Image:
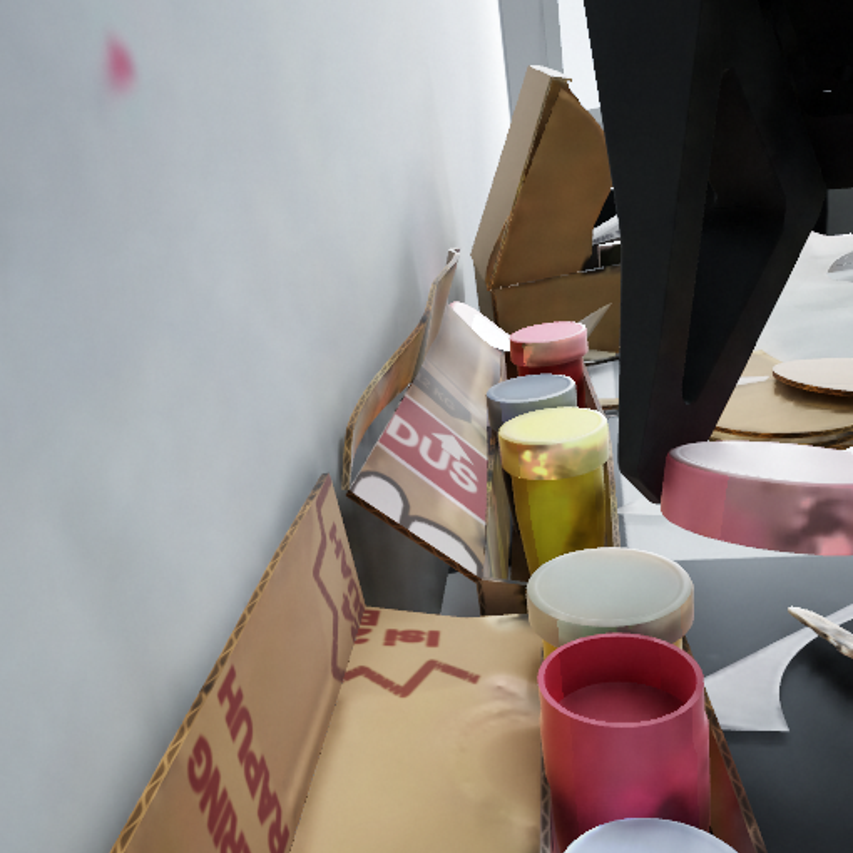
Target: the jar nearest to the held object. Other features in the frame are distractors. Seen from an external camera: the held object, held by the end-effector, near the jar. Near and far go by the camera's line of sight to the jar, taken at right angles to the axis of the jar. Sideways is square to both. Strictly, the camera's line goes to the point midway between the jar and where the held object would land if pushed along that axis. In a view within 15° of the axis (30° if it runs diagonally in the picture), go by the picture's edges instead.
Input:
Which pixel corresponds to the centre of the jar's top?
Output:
(618, 676)
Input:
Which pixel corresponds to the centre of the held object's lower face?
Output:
(774, 522)
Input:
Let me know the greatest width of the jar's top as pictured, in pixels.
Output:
166 px
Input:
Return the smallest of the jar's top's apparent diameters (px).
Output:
94 px
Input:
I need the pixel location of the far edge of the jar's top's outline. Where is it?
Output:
(622, 632)
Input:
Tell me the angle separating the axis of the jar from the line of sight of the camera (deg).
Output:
54°
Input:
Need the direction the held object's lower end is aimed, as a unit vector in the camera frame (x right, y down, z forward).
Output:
[-0.01, 0.97, 0.26]
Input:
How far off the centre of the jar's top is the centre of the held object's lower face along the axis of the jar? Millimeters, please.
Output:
25.1 mm
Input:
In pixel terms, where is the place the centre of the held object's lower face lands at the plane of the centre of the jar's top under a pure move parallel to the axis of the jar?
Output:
(773, 670)
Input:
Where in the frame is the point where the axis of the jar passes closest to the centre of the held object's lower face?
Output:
(607, 536)
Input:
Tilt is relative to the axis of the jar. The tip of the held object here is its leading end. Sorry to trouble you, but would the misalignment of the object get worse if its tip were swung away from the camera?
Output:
No
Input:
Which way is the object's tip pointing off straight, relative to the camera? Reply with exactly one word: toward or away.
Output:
toward
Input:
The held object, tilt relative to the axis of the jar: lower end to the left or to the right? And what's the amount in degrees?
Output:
left, 8°
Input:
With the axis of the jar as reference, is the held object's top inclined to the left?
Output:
no
